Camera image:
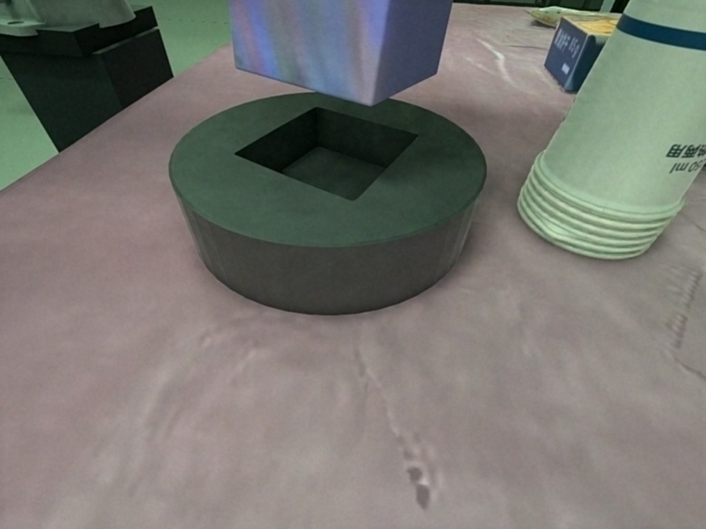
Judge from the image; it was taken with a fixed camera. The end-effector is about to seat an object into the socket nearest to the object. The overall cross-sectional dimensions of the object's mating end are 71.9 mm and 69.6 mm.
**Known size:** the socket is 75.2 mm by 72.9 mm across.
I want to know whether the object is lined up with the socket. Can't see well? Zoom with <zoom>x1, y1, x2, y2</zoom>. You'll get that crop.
<zoom>250, 0, 590, 340</zoom>
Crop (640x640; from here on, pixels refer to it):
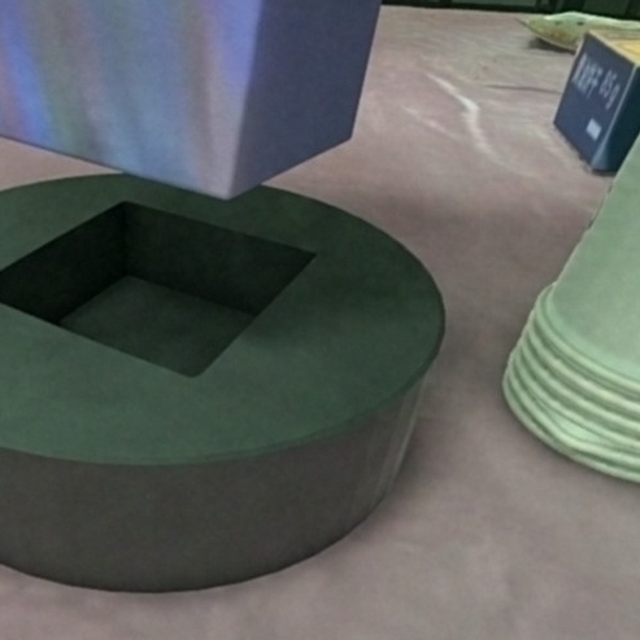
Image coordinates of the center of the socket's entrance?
(152, 272)
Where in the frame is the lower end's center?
(175, 136)
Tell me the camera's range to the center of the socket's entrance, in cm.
19.3 cm
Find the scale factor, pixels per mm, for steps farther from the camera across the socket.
1.7
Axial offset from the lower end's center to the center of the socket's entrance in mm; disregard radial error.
34.5 mm
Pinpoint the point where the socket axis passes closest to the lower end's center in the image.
(150, 135)
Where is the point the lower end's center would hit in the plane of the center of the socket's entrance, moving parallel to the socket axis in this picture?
(173, 272)
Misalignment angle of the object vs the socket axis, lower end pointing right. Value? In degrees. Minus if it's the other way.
-3
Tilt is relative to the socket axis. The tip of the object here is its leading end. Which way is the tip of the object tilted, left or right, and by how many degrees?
Left, 3 degrees
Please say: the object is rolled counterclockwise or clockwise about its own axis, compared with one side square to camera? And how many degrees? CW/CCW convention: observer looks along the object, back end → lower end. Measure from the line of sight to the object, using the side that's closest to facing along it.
clockwise, 31°
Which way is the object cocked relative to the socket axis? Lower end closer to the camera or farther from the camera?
closer
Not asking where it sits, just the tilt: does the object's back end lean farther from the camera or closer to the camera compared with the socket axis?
farther
